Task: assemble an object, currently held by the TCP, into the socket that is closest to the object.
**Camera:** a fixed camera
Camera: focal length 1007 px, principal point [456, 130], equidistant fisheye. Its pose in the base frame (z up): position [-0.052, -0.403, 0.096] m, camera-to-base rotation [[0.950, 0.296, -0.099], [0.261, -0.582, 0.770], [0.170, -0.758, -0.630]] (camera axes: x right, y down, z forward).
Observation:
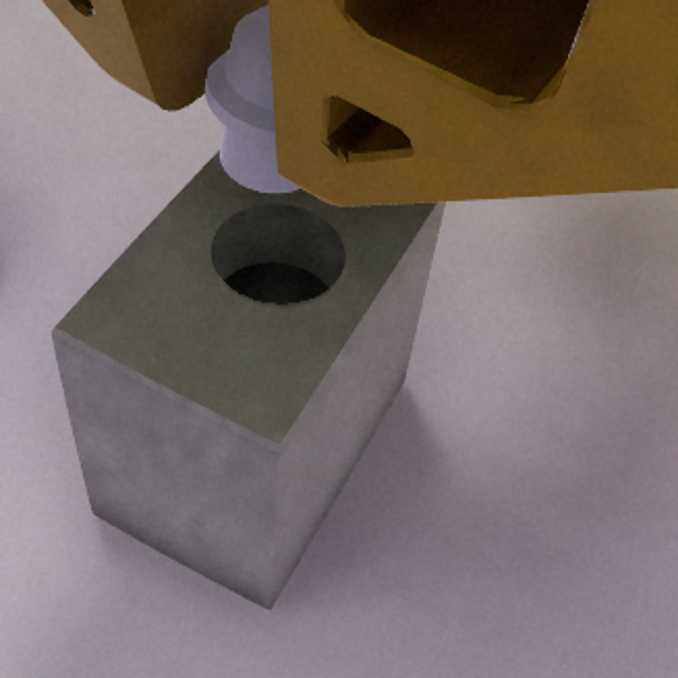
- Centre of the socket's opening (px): [278, 251]
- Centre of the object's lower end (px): [268, 159]
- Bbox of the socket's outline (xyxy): [211, 204, 345, 303]
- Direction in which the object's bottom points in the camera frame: [-0.26, 0.76, 0.59]
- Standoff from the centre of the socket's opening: 13 mm
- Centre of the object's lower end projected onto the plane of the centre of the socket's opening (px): [261, 274]
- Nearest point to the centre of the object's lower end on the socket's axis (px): [286, 137]
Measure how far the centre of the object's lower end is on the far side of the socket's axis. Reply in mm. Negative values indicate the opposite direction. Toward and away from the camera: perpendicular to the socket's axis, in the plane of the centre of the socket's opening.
-3
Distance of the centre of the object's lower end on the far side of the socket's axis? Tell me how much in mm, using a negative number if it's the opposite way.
-3
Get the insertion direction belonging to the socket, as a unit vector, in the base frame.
[0.00, 0.00, -1.00]
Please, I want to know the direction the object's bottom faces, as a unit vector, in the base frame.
[-0.08, -0.05, -1.00]
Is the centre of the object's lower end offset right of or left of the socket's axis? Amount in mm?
Left, 1 mm
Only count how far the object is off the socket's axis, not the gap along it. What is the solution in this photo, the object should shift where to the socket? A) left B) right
B
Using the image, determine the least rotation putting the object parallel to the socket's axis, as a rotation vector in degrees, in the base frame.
[3, -5, 0]
